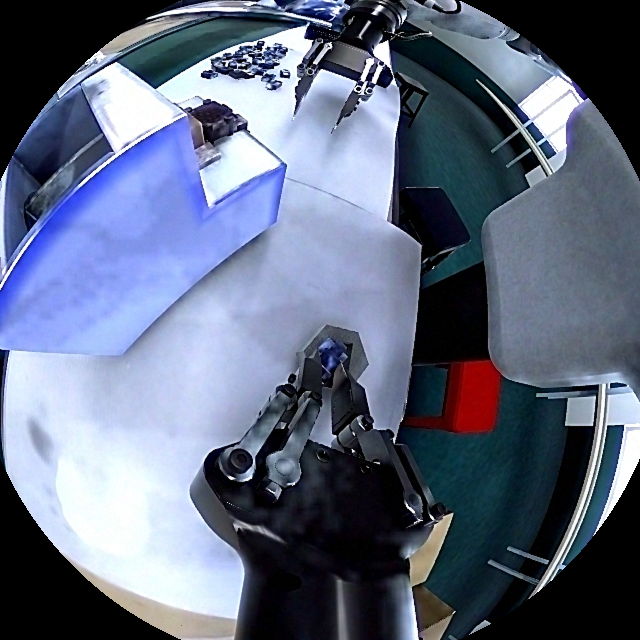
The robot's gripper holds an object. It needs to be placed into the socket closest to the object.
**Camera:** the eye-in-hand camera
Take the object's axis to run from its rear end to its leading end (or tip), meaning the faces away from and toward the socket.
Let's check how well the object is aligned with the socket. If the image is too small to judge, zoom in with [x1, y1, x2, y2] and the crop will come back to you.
[240, 300, 350, 410]
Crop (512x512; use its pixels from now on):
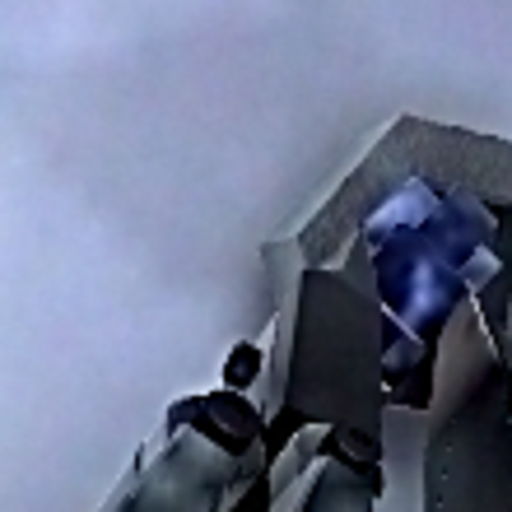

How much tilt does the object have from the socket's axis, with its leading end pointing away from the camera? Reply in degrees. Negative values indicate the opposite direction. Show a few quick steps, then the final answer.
If it were straight, the object would be seen about 19° from end-on
It's seen about 19° from end-on
Its rear end leans 19 - 19 = 0°
Final answer: 0

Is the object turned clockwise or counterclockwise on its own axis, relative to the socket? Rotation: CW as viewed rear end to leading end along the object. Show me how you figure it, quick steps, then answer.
Across its leading end, its midline runs from x=342, y=242 to x=427, y=327
Matched to the socket, that would run from x=327, y=272 to x=441, y=296
So it's rolled about 33° clockwise
Final answer: clockwise

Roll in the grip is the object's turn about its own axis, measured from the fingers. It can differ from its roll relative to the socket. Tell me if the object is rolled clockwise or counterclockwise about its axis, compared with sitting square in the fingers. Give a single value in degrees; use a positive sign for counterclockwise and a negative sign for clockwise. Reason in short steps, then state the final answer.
Across its leading end, its midline runs from x=342, y=242 to x=427, y=327
Square in the fingers, that would run from x=332, y=256 to x=436, y=312
So it's rolled about 17° clockwise
Final answer: -17

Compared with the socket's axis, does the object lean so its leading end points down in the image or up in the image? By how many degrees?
0°

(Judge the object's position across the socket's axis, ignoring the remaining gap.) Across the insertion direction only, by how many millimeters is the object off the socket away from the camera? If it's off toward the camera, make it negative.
-12.4 mm
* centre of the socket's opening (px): x=457, y=270
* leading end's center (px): x=385, y=285
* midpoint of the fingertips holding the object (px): x=403, y=256
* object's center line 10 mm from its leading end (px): x=407, y=282
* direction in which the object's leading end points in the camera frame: [-0.32, 0.20, 0.93]
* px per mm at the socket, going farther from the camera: 5.8
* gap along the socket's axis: 0.4 mm
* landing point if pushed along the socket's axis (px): x=384, y=285
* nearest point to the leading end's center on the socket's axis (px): x=458, y=270
